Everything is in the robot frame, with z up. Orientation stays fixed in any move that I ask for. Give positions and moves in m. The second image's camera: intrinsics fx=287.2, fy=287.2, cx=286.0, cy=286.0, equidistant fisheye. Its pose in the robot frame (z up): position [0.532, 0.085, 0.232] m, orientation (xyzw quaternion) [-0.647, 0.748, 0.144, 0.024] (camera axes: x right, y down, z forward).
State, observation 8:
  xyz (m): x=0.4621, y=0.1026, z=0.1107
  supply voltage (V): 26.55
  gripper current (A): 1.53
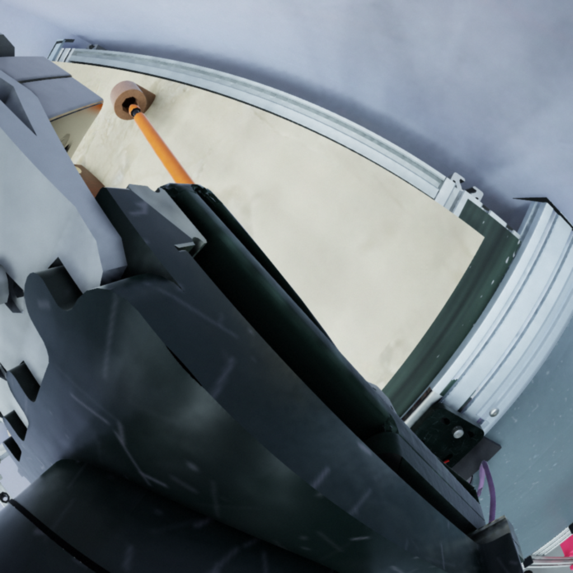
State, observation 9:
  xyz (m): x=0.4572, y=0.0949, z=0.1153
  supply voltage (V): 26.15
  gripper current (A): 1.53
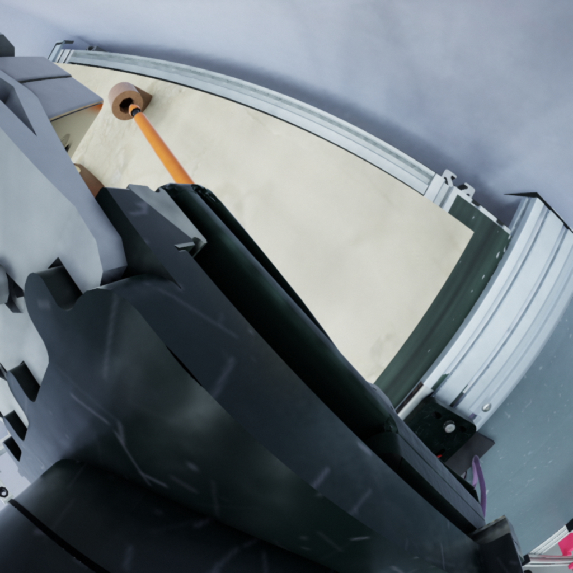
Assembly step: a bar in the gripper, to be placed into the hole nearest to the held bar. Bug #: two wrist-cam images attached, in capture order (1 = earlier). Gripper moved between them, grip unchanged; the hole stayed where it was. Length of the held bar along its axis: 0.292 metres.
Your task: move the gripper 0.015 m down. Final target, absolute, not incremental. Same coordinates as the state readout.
x=0.4572, y=0.0949, z=0.1003
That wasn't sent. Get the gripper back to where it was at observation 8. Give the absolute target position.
x=0.4621, y=0.1026, z=0.1107
